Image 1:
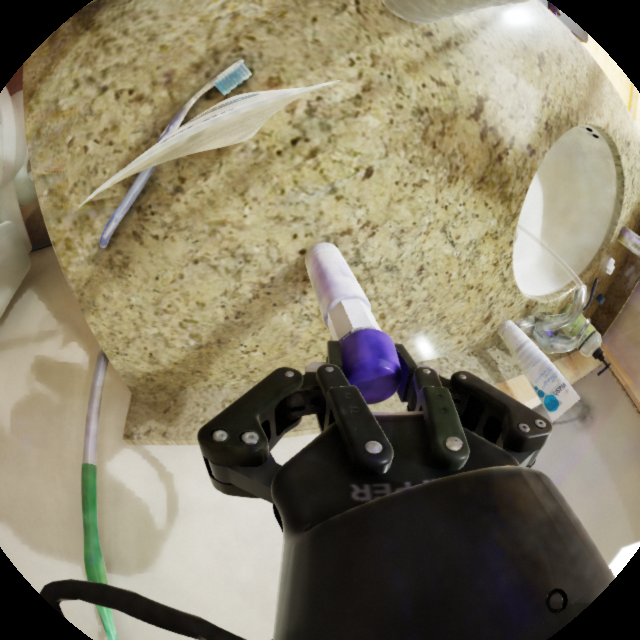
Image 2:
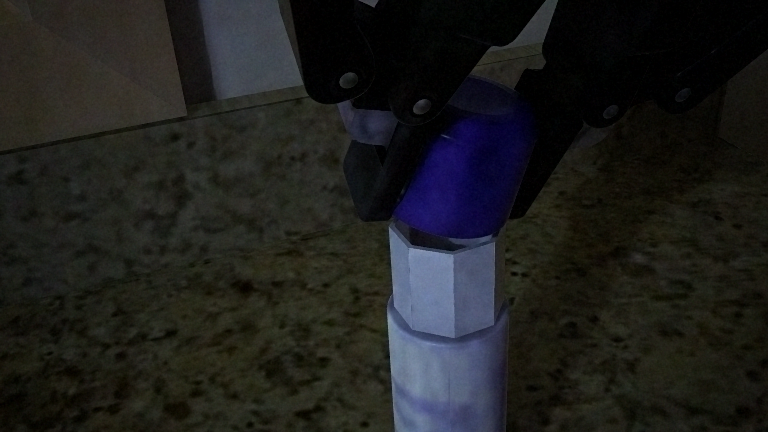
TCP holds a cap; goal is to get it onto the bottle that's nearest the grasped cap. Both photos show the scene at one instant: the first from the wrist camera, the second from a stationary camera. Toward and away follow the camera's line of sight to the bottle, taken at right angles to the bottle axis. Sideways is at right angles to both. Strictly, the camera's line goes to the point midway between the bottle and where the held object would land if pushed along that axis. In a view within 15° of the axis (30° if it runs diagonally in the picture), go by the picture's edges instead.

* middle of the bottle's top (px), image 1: (360, 343)
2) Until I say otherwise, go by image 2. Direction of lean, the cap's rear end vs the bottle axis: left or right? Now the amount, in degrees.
right, 14°
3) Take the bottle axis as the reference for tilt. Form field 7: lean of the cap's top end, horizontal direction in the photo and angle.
Right, 14°
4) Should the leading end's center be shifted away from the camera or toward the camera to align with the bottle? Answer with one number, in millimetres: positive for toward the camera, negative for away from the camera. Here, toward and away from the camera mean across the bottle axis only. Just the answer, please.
-1
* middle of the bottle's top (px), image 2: (446, 222)
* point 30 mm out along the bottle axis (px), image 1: (376, 380)
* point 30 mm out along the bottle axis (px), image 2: (444, 119)
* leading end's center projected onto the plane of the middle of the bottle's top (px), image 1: (362, 343)
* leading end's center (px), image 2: (440, 203)
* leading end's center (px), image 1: (365, 350)
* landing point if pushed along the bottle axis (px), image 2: (441, 223)
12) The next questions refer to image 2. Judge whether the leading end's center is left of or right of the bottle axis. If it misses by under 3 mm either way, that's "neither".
neither
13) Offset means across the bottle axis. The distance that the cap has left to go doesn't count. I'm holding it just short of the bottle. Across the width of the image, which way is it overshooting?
To the left.
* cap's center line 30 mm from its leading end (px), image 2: (468, 99)
